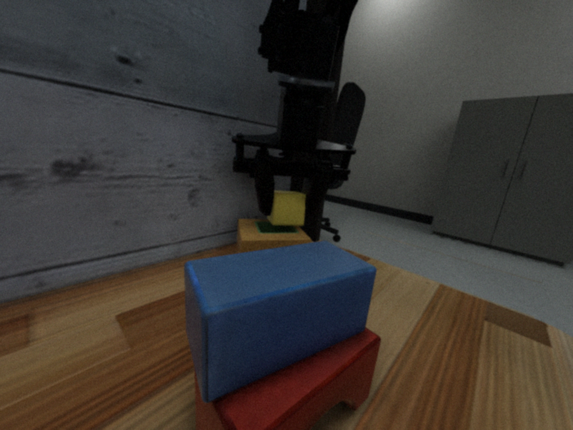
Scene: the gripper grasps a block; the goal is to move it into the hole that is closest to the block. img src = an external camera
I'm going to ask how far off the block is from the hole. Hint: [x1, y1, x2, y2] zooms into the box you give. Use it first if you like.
[230, 170, 340, 280]
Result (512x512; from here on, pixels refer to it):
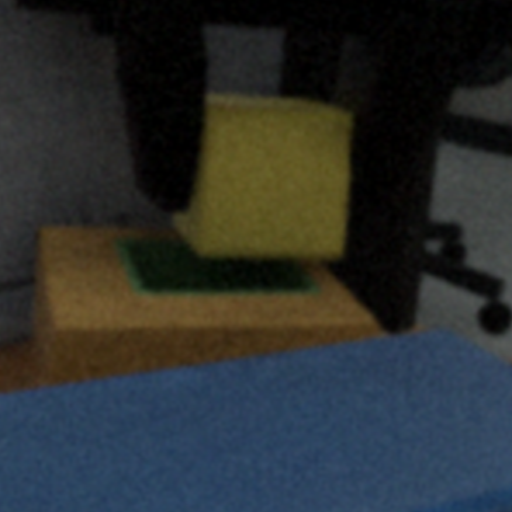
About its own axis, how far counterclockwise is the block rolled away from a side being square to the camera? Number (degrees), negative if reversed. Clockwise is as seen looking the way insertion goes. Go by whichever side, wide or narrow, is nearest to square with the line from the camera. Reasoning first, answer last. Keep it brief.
Across its leading end, its midline runs from (184, 243) to (322, 246)
Square to the camera, that would run from (183, 239) to (326, 250)
So it's rolled about 15° counterclockwise
Answer: +15
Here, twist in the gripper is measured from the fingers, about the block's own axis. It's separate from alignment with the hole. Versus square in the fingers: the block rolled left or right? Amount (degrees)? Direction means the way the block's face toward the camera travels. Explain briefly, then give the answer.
Across its leading end, its midline runs from (184, 243) to (322, 246)
Square in the fingers, that would run from (183, 241) to (324, 248)
So it's rolled about 6° right
Answer: Right, 6°
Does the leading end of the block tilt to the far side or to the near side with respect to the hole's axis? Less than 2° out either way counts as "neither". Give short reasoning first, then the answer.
If it were straight, the block would be seen about 74° from end-on
It's seen about 78° from end-on
Its rear end leans 78 - 74 = 4° to the far side, so its leading end points to the near side
Answer: Near side
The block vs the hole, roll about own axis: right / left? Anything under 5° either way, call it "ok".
ok
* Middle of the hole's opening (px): (212, 264)
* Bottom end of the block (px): (254, 244)
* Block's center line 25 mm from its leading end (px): (263, 125)
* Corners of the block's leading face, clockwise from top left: (172, 228), (304, 232), (344, 262), (196, 259)
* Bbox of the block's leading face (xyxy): [172, 228, 344, 262]
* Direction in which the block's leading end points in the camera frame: [-0.08, 0.98, 0.17]
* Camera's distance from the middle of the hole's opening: 21.6 cm
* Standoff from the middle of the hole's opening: 1.5 mm
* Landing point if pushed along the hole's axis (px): (254, 251)
